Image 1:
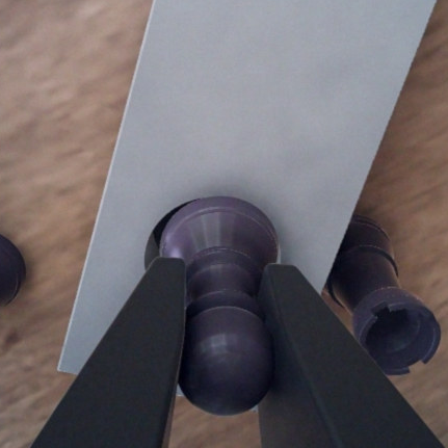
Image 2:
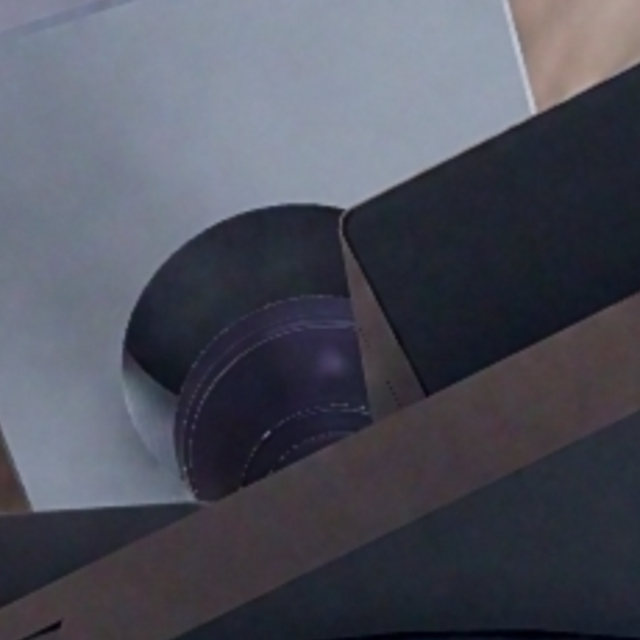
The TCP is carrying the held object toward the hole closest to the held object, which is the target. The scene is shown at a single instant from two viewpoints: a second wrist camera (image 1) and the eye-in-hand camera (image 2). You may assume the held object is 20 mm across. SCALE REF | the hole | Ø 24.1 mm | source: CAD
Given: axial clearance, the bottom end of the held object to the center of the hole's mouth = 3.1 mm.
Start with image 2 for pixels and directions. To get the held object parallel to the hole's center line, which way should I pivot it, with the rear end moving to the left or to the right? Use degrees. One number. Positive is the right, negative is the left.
0
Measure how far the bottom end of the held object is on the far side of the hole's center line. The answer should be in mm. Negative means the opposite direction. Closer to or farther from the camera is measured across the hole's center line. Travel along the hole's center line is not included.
4
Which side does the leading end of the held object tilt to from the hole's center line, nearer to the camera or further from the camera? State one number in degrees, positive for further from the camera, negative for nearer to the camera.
4
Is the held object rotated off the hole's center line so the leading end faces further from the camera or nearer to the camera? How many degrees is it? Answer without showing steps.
4° further
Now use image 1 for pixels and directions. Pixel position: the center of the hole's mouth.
[213, 261]
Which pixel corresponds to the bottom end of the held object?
[219, 249]
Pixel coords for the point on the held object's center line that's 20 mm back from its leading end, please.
[223, 328]
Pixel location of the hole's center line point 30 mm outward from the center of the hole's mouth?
[219, 382]
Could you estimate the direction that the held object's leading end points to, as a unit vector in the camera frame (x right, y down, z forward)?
[-0.05, -0.32, 0.94]
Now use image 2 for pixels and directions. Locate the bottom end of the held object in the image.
[314, 427]
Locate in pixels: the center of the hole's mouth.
[291, 361]
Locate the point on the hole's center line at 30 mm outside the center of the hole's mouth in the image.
[359, 575]
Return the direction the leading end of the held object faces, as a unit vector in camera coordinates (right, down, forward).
[-0.13, -0.37, 0.92]
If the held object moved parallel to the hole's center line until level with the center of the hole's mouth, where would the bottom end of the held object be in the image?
[308, 407]
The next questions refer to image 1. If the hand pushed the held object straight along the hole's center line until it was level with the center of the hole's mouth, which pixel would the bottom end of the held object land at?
[218, 241]
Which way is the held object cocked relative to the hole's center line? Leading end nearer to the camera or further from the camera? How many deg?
4° nearer
